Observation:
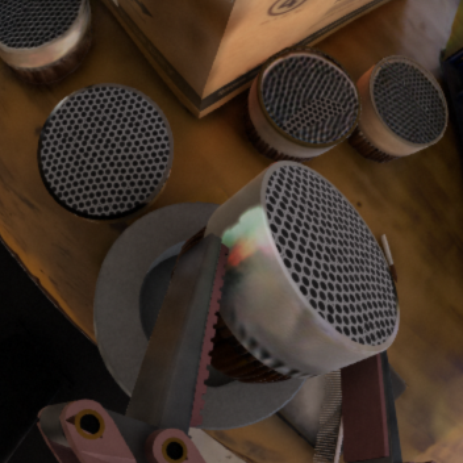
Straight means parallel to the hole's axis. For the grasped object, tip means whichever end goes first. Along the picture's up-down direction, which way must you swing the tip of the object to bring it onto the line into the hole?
Upward
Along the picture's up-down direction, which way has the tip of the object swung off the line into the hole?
Downward
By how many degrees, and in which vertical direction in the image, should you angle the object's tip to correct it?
12° up
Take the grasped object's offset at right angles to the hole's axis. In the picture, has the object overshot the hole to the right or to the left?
It has overshot to the right.
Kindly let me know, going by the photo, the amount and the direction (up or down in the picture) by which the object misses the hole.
Down, 4.0 mm
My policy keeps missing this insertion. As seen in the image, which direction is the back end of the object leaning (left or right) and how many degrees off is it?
Right, 18 degrees
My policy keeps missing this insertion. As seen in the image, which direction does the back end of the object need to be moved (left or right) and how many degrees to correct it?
Left, 18 degrees
